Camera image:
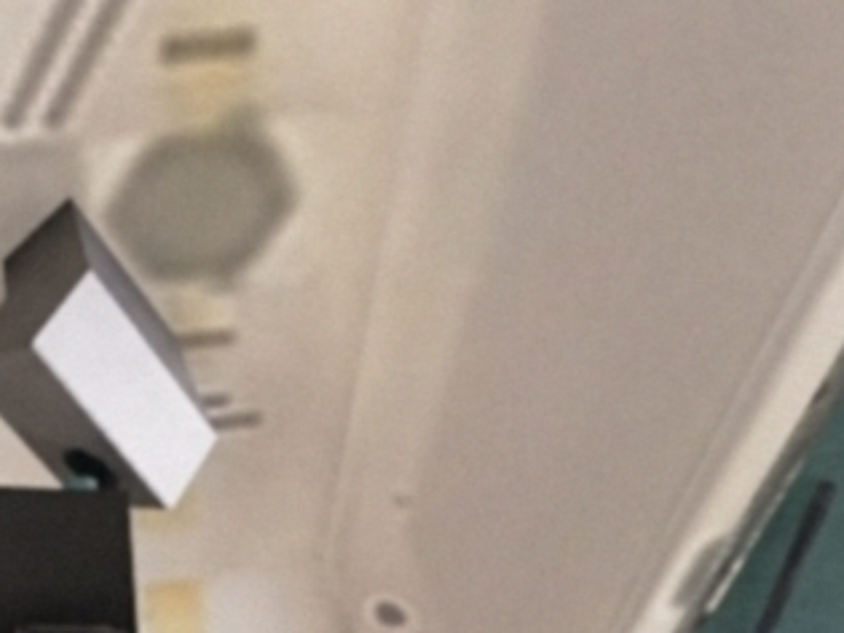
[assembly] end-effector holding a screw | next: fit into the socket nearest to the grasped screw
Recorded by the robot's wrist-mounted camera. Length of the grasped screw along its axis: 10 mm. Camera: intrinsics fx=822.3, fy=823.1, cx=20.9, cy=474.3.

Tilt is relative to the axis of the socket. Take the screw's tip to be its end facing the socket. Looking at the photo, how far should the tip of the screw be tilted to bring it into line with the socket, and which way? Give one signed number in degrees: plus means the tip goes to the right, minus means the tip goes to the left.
28°
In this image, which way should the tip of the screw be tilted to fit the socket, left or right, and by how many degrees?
Right, 28 degrees
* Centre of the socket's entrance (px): (90, 470)
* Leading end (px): (80, 480)
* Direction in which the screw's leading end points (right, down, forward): [0.09, -0.93, 0.37]
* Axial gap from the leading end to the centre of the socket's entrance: 2.2 mm
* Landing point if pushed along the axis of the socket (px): (88, 468)
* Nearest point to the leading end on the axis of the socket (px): (82, 482)
